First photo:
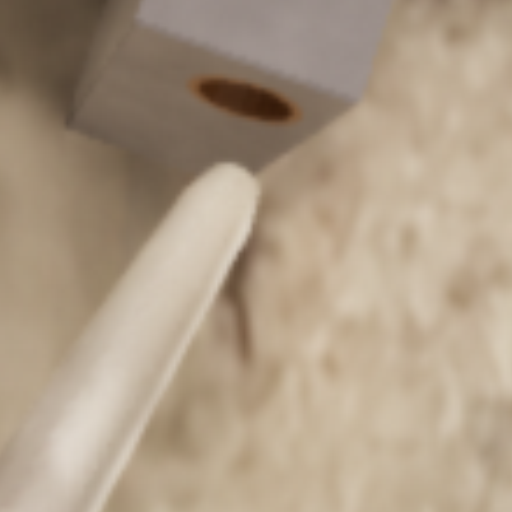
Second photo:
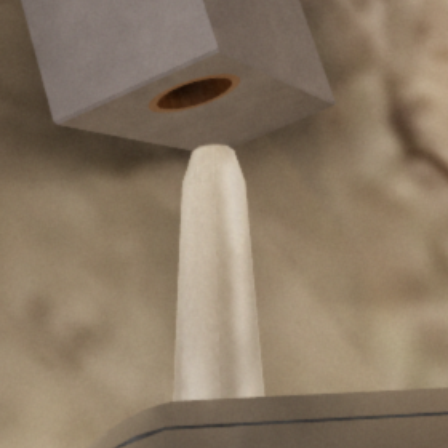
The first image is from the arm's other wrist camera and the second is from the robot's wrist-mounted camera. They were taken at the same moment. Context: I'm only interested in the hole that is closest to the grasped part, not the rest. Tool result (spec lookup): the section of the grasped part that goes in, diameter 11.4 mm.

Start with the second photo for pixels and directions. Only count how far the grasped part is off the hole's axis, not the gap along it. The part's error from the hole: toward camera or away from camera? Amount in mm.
Toward camera, 3.6 mm.
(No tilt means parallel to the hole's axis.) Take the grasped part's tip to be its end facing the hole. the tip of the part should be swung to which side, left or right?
left
